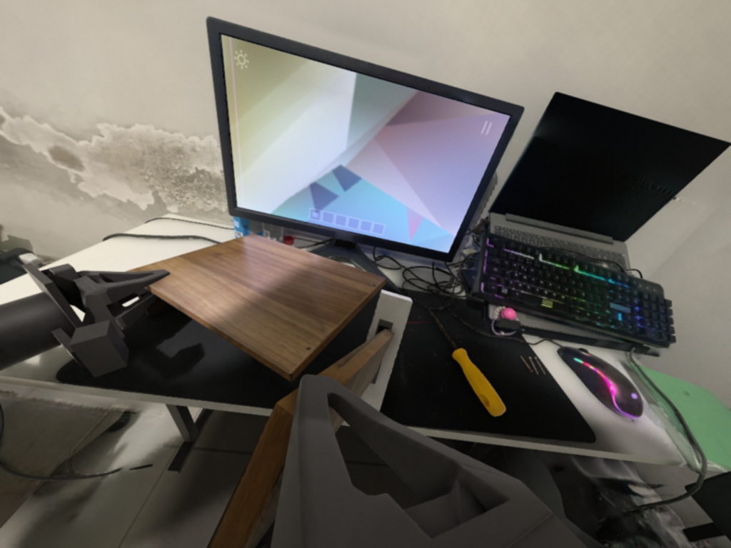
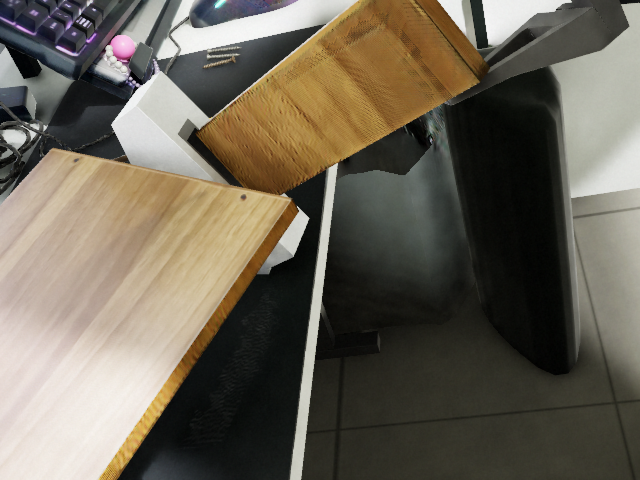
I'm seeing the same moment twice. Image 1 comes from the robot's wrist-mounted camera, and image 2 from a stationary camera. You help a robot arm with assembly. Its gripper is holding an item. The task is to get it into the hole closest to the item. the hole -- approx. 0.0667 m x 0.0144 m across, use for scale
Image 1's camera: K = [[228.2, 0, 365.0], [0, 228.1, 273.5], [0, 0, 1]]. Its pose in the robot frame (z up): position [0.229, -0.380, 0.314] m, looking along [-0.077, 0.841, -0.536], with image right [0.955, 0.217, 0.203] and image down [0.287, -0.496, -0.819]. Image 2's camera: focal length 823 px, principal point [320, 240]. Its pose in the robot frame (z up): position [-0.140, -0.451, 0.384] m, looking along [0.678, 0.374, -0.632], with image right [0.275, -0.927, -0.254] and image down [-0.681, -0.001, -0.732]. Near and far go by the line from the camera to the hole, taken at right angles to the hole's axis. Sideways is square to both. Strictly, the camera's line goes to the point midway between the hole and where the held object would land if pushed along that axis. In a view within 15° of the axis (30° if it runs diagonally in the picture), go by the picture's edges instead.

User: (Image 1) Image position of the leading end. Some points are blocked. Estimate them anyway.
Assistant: [378, 355]
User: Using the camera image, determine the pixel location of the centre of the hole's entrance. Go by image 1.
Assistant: [377, 351]
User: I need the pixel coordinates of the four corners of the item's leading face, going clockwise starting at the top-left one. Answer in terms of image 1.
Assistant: [385, 328], [395, 333], [371, 381], [362, 375]
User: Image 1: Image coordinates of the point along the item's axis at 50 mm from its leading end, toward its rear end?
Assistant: [367, 366]
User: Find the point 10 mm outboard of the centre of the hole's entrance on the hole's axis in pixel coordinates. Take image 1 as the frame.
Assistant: [376, 355]
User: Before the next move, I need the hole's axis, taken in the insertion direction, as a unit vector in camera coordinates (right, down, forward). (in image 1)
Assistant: [0.10, -0.07, 0.99]
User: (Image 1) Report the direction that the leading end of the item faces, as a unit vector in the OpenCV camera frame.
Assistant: [0.27, 0.10, 0.96]
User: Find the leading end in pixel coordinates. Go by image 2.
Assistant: [233, 164]
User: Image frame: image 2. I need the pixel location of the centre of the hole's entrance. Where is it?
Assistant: [226, 168]
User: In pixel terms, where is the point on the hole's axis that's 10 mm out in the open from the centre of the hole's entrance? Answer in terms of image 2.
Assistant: [236, 162]
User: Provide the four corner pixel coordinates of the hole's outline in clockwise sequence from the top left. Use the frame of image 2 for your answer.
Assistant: [195, 127], [263, 194], [257, 208], [186, 140]
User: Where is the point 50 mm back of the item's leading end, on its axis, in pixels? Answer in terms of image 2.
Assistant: [272, 138]
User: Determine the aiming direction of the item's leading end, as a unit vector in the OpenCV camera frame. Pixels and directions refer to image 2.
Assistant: [-0.56, 0.25, 0.79]
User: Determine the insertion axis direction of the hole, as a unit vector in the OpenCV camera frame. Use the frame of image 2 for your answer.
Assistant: [-0.71, 0.33, 0.62]
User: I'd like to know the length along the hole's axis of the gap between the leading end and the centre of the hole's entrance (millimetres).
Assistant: 5.1 mm
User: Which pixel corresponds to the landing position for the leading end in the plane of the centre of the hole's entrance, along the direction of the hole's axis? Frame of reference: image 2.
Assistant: [228, 167]
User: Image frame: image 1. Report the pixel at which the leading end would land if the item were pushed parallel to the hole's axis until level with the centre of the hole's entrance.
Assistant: [378, 353]
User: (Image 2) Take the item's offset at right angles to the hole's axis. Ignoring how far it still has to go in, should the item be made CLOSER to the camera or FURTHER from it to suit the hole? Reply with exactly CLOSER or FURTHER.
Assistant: CLOSER
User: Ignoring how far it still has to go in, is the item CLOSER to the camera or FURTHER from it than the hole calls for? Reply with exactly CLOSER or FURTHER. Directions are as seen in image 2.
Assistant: FURTHER
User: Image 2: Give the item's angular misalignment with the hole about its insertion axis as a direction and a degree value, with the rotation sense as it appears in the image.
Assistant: clockwise 9 deg
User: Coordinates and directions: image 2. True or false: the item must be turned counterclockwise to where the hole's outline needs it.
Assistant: True
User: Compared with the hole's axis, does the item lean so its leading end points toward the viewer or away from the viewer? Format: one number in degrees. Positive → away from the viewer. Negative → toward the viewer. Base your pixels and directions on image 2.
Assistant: 14
